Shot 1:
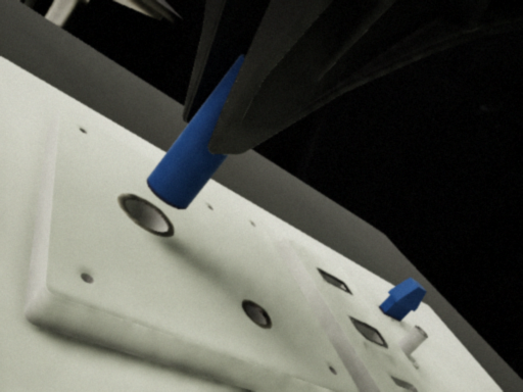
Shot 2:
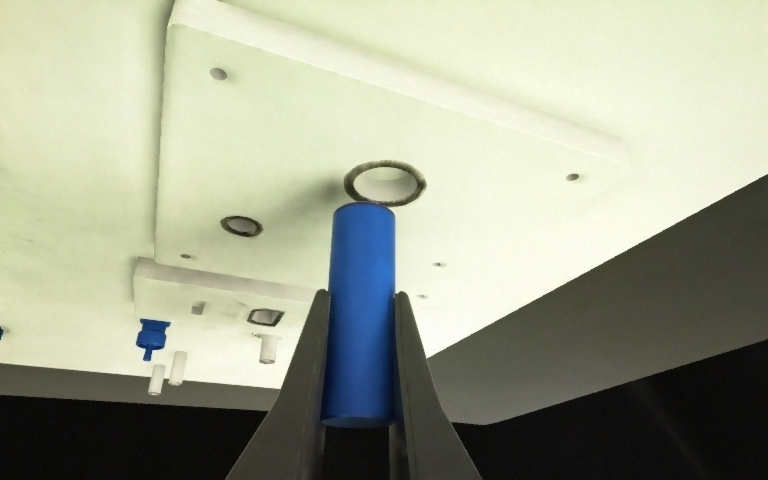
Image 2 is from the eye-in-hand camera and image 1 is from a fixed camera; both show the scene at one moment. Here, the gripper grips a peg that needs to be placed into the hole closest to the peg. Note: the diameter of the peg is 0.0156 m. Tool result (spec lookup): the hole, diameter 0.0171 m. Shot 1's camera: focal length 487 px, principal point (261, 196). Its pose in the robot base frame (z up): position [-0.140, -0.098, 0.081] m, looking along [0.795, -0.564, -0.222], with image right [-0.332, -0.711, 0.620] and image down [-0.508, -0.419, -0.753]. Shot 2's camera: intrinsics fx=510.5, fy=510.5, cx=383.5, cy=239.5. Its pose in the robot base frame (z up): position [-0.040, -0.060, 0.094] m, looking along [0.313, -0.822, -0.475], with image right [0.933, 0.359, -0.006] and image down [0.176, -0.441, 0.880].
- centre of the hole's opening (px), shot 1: (147, 214)
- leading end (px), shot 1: (166, 194)
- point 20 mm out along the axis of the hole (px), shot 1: (182, 169)
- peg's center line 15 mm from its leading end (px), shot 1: (194, 158)
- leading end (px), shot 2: (364, 216)
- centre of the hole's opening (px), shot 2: (385, 186)
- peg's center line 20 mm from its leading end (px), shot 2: (361, 290)
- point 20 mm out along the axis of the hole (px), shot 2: (384, 252)
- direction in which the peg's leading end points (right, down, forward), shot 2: [0.01, -0.88, 0.47]
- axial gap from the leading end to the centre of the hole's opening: 12 mm
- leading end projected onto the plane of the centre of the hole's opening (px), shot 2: (365, 176)
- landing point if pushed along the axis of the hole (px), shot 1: (144, 222)
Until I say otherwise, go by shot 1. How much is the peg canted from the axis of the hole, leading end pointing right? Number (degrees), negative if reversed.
-0.4
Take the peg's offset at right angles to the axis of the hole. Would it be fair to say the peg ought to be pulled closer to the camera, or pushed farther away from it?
pushed
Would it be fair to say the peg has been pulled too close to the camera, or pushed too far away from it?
pulled
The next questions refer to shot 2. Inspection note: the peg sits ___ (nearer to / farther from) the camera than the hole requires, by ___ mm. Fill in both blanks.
Nearer to, 4 mm
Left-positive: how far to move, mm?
-5 mm
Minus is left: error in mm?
-5 mm
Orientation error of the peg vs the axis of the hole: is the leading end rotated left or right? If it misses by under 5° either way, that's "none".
none
